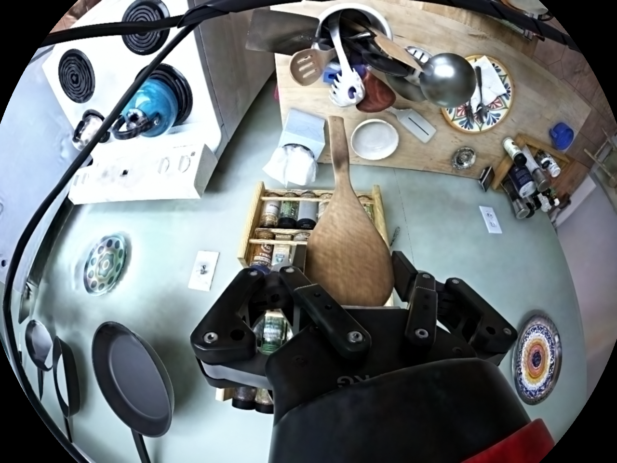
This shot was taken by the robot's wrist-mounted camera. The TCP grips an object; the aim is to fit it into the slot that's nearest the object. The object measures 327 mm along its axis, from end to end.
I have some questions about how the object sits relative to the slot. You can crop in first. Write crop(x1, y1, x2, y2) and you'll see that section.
crop(280, 50, 380, 150)
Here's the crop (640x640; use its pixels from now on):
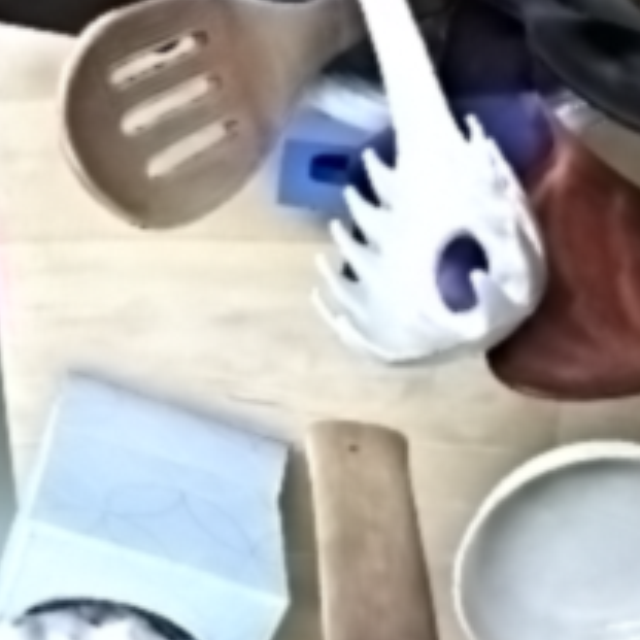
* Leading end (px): (355, 434)
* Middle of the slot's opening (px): (350, 171)
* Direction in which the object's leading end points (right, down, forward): [0.06, -0.75, 0.65]

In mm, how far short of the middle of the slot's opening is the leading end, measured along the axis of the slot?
Can't tell exactly from this far: roughly 210 to 271 mm. A closer look would help.
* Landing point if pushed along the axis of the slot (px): (341, 176)

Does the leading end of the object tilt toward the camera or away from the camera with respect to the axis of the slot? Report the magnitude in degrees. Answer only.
Away, 8.3°

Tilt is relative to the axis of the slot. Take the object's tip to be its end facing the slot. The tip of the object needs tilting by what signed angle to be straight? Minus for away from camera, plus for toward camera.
+8.3°

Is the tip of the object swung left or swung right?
It's swung left.

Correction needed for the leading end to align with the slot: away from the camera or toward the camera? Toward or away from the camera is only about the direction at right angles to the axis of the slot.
Toward

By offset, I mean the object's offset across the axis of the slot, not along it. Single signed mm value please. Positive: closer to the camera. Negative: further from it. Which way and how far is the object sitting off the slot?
-2.0
